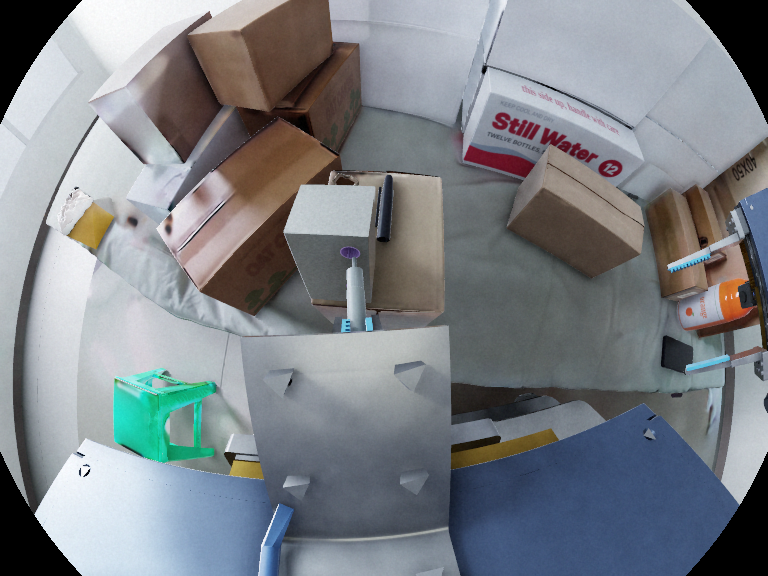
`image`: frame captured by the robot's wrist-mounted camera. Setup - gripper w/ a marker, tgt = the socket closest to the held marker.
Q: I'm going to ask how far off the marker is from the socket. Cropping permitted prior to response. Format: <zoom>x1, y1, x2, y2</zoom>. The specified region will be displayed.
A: <zoom>300, 230, 400, 330</zoom>
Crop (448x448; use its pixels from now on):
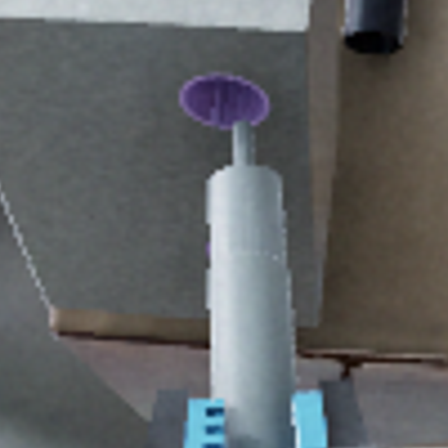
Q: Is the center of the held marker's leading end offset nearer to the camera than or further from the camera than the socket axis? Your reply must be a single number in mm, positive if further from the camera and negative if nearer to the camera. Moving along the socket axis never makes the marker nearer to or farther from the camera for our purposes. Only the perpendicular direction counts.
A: -1.3
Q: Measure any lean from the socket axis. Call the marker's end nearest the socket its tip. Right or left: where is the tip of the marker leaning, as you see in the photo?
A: left
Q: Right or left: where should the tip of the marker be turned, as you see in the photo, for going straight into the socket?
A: right
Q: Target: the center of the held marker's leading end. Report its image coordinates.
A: (242, 121)
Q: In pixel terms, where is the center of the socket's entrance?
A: (224, 102)
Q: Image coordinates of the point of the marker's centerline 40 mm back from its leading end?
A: (256, 413)
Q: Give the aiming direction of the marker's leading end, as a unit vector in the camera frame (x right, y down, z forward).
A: [-0.09, -0.88, 0.47]
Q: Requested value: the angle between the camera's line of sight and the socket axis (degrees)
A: 55°
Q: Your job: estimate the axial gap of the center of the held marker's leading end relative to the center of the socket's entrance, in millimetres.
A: 3.4 mm
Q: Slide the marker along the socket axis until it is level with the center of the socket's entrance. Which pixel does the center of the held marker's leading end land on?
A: (245, 99)
